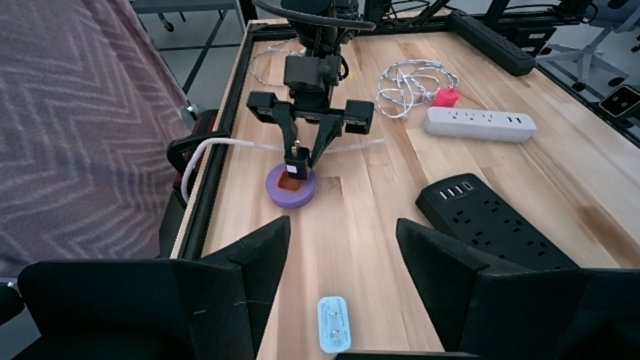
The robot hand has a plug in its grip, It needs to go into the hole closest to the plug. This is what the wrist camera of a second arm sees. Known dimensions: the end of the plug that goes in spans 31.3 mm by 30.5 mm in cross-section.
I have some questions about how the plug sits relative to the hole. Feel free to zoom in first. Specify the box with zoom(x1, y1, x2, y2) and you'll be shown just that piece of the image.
zoom(260, 120, 360, 220)
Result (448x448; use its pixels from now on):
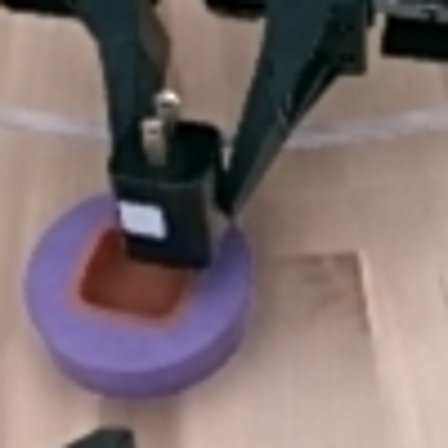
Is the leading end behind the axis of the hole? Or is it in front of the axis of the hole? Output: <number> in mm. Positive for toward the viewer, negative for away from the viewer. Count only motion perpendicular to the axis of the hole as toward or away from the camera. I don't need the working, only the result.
-6
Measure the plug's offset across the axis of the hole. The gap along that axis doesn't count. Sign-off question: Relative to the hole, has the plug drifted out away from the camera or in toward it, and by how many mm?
Out away from the camera, 6 mm
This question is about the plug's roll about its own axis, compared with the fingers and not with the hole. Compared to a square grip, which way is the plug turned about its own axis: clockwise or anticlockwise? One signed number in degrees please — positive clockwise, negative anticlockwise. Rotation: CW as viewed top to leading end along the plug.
0
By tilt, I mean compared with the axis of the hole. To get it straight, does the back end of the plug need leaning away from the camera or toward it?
Toward the camera
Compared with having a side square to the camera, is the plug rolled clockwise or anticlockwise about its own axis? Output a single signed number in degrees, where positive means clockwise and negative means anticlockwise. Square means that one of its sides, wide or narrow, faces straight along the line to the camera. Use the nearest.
23
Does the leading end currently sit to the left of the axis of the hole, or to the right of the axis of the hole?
Right
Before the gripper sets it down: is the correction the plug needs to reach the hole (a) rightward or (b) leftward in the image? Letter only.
b
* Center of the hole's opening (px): [137, 270]
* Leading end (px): [177, 235]
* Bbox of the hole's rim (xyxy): [71, 222, 201, 322]
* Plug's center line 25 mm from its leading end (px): [169, 180]
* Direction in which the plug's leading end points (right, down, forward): [0.03, 0.66, 0.75]
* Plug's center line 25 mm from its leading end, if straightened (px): [169, 186]
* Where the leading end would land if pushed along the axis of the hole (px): [179, 249]
